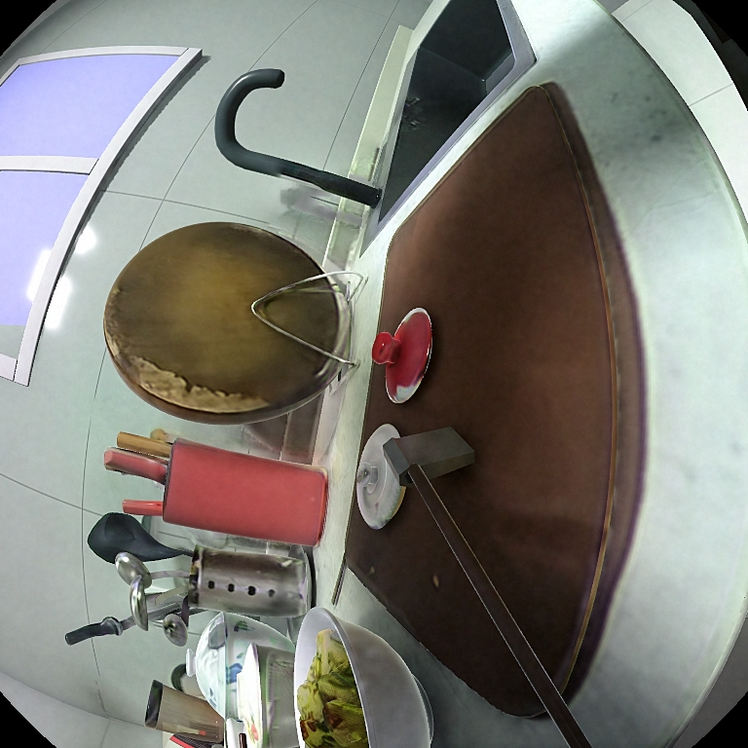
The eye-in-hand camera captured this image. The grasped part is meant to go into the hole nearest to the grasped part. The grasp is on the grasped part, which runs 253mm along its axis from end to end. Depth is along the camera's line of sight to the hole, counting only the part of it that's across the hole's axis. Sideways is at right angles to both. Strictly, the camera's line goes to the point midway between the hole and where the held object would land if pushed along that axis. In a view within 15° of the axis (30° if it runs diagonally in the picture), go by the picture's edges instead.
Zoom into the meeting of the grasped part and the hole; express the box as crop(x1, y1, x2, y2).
crop(370, 410, 470, 510)
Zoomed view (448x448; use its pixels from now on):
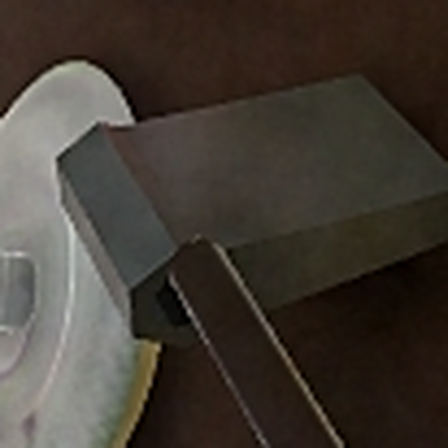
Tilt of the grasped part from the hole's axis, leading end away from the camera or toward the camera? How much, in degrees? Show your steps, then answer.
Leading end at (189, 253)
30 mm back along its center line: (284, 418)
If it were straight, that would be at (297, 422)
The difference has a component of 10.3 px toward the camera
At about 6.92 px/mm, that's 10.3 / 6.92 = 1.5 mm
Its tail end leans asin(1.5 / 30) = 3° that way, so its leading end points away from the camera
Answer: Away, 3°
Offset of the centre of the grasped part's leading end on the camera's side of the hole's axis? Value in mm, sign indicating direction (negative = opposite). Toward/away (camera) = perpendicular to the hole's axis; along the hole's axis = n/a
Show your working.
Leading end at (189, 253), hole at (183, 300)
Gap along the axis ≈ 1.6 mm
Pushed straight in, it lands at (184, 245)
Its miss has a component of 46.1 px toward the camera
Scale that way ≈ 6.63 px/mm
Offset = 46.1 / 6.63 = 7.0 mm
Answer: 7.0
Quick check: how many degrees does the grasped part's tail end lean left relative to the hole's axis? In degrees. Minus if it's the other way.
2
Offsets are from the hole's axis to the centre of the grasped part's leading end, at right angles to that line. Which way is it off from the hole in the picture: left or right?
Right
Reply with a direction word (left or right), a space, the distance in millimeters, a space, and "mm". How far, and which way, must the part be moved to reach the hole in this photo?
left 3.3 mm
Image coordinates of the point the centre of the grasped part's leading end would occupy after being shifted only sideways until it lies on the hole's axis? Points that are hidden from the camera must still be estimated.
(188, 308)
